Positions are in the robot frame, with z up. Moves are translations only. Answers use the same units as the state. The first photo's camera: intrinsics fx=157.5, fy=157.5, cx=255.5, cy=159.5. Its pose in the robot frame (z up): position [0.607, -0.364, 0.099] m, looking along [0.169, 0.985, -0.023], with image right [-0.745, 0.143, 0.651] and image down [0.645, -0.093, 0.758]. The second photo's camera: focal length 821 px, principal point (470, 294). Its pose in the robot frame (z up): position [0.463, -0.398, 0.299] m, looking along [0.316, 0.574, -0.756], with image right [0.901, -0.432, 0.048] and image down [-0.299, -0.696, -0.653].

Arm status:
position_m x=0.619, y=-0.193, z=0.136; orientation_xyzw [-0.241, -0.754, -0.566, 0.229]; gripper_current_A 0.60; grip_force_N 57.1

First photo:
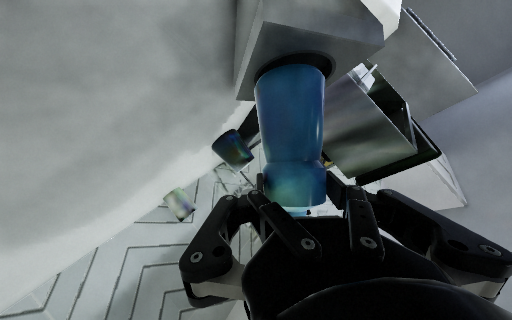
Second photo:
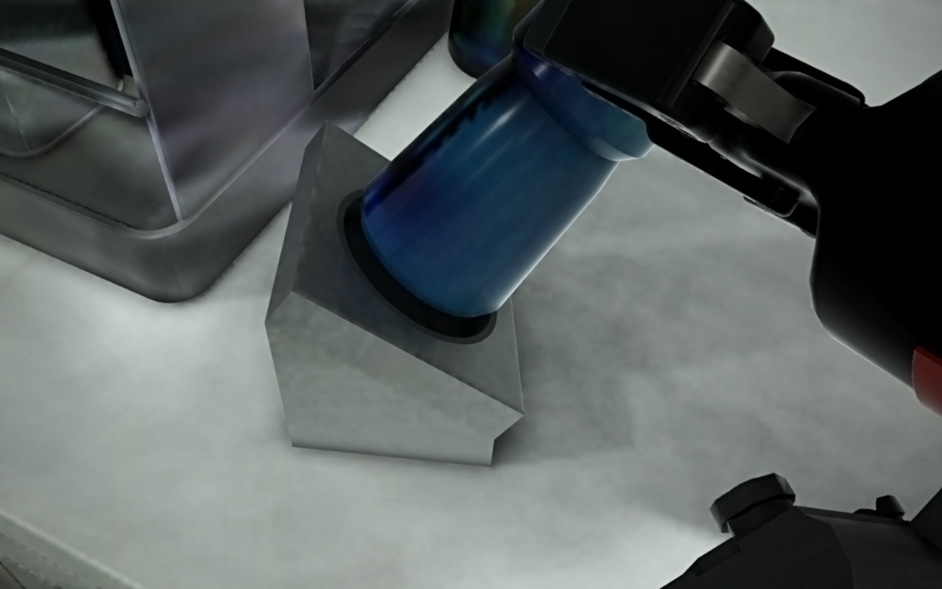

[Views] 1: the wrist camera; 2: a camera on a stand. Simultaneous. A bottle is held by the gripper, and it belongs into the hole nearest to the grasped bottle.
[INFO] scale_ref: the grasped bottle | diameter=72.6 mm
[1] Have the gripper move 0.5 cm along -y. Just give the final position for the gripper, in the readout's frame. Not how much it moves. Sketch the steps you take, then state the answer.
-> Now at x=0.619, y=-0.193, z=0.136
Move by x=0.000, y=-0.005, z=0.000
x: 0.619 + 0.000 = 0.619
y: -0.193 - 0.005 = -0.198
z: 0.136 + 0.000 = 0.136
Answer: x=0.619, y=-0.198, z=0.136
